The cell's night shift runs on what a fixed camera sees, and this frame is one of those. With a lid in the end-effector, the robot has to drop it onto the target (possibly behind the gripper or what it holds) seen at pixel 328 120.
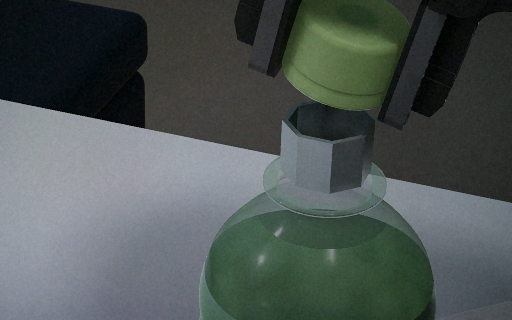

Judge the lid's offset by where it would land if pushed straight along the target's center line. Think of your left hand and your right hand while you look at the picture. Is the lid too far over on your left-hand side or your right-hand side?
It's too far over on the right-hand side.

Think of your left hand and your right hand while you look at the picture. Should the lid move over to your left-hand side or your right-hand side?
It should move over to the left-hand side.

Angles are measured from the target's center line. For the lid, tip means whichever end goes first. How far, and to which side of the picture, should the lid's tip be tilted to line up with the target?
12° to the right

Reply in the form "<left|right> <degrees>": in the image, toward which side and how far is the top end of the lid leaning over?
right 12

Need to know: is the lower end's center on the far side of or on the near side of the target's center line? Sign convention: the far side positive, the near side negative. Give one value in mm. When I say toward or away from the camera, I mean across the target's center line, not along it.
-0.6

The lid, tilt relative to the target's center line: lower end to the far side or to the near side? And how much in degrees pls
5 degrees to the far side

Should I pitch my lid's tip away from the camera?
No.
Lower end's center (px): (337, 75)
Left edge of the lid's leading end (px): (281, 61)
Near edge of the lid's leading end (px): (334, 107)
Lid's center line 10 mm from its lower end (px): (348, 42)
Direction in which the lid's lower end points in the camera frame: [-0.23, 0.77, 0.59]

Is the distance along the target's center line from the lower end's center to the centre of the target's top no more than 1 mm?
No
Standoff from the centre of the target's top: 13.4 mm
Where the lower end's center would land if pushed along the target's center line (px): (334, 122)
